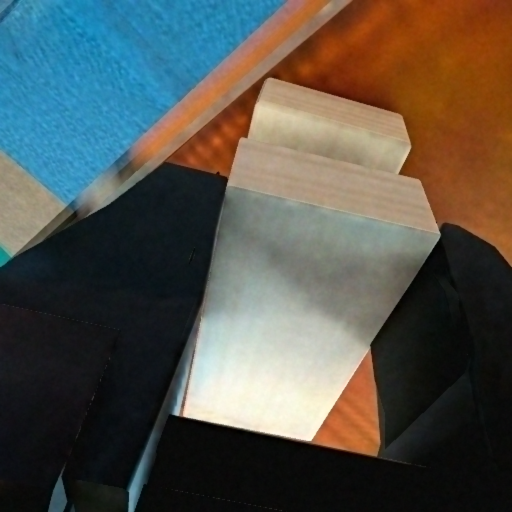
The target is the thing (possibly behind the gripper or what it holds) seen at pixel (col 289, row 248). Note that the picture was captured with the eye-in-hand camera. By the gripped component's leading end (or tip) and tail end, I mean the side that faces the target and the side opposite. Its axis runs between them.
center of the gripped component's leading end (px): (283, 290)
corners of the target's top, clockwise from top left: (254, 98), (416, 143), (313, 347), (205, 319)
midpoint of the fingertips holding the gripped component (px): (308, 231)
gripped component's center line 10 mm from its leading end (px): (281, 328)
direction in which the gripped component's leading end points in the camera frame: [0.09, -0.65, 0.76]
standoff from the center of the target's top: 14 mm
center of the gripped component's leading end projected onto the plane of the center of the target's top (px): (289, 248)
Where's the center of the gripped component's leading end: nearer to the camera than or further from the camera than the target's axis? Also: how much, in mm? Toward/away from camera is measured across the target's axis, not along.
0 mm
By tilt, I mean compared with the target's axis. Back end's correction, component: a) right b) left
b
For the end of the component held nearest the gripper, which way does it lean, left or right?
right
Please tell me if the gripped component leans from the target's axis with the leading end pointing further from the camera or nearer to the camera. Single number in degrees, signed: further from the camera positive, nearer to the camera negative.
-1
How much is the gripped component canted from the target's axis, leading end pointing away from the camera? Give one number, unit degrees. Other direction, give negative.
-1
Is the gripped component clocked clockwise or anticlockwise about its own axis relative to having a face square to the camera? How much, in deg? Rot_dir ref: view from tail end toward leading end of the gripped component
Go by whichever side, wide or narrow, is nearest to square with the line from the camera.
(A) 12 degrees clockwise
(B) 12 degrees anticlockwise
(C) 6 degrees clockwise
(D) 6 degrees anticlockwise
A
